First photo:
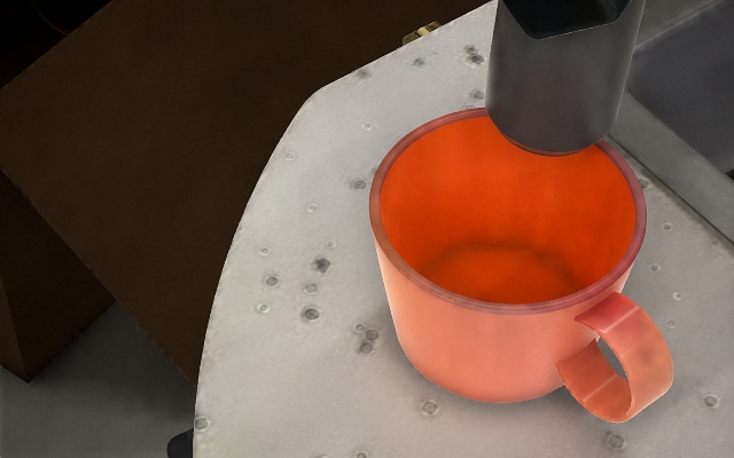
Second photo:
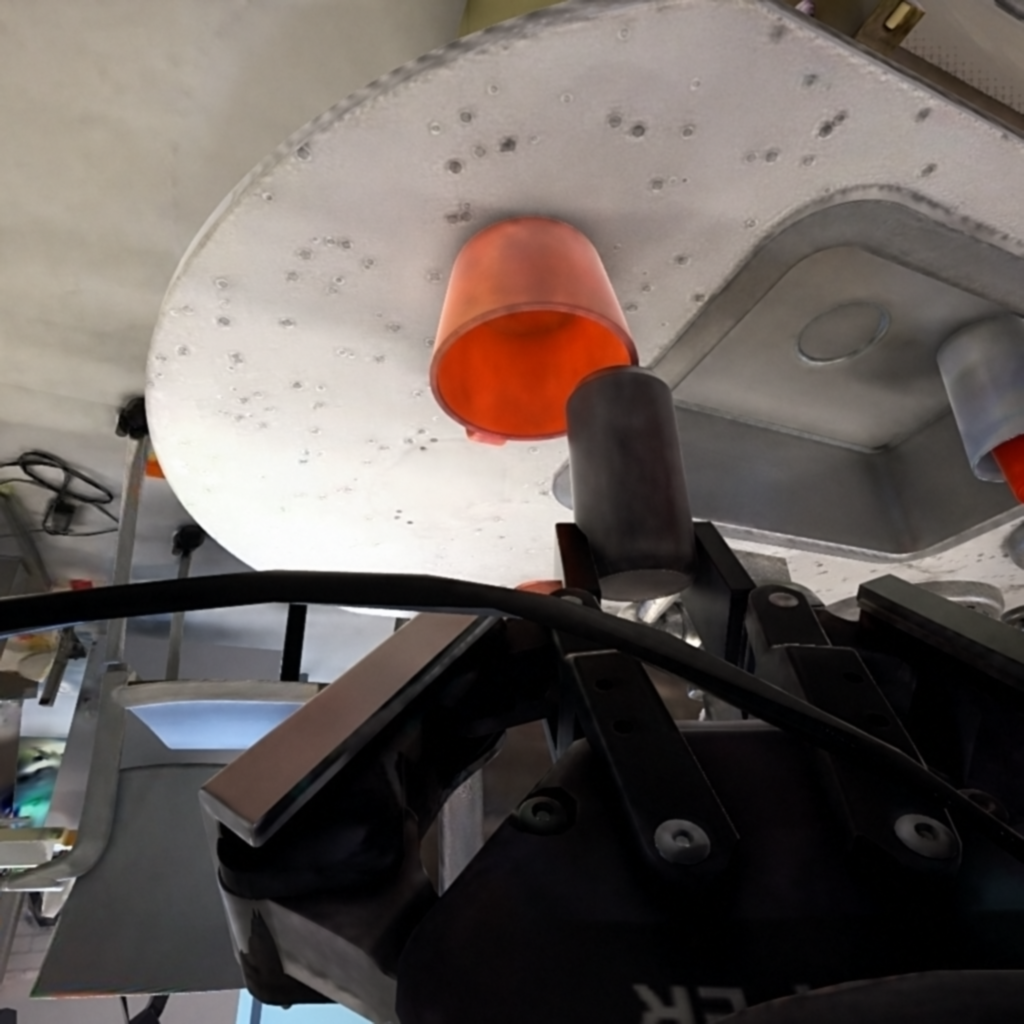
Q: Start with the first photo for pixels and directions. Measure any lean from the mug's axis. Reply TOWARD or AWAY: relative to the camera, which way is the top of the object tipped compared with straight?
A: TOWARD
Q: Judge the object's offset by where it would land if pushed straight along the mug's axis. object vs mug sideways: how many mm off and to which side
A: 6.3 mm, right
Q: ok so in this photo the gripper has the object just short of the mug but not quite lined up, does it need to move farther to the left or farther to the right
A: farther to the left
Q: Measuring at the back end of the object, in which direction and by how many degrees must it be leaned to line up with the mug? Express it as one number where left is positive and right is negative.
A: +3°
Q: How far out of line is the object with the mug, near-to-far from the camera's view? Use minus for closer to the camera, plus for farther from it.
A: +20.9 mm
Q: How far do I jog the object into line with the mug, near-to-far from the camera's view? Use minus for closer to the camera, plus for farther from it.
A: -20.9 mm
